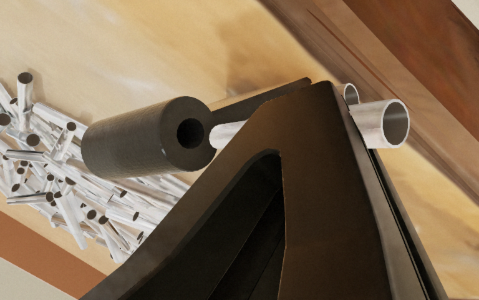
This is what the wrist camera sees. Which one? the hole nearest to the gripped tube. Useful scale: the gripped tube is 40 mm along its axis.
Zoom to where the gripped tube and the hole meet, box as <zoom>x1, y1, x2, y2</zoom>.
<zoom>150, 70, 270, 190</zoom>
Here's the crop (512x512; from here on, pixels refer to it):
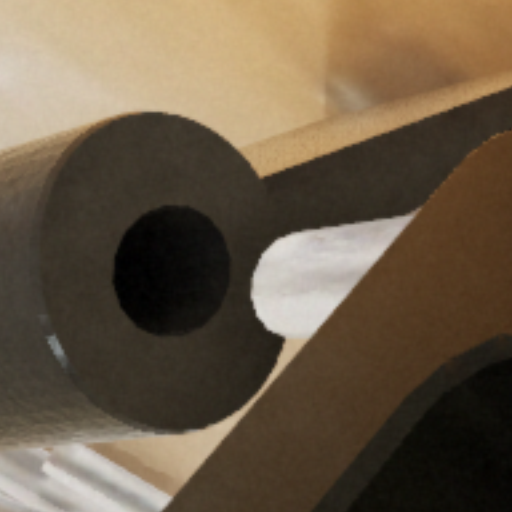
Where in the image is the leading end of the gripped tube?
(298, 285)
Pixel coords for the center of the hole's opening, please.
(173, 270)
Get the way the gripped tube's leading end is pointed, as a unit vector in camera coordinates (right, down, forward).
[-0.66, 0.03, 0.75]
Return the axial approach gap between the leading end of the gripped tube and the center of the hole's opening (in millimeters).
13 mm
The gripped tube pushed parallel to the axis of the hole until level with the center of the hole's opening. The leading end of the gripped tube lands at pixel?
(138, 312)
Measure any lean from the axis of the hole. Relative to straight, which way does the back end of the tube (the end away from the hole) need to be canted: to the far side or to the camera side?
Far side
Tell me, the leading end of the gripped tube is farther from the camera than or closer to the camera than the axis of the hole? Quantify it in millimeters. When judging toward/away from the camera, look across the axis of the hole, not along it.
closer, 3 mm
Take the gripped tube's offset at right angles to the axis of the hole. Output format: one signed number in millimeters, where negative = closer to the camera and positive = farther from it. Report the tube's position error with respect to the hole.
-3
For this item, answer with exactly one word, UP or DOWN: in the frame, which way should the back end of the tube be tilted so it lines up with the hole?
UP
